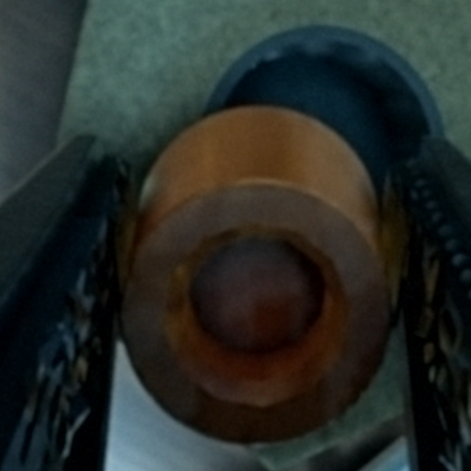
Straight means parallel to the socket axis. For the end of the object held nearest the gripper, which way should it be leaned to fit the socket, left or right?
right
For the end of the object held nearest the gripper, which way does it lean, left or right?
left
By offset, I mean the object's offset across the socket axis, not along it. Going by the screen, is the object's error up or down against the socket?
The error is down on the screen.
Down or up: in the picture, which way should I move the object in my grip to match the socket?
up
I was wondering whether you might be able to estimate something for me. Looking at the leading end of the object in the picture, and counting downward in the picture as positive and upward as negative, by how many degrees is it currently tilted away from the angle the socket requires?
-13°
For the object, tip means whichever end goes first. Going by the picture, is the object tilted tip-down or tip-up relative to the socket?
tip-up
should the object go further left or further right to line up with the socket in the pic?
further right
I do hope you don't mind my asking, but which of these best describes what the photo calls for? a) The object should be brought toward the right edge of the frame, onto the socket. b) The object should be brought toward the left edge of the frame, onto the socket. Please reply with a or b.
a
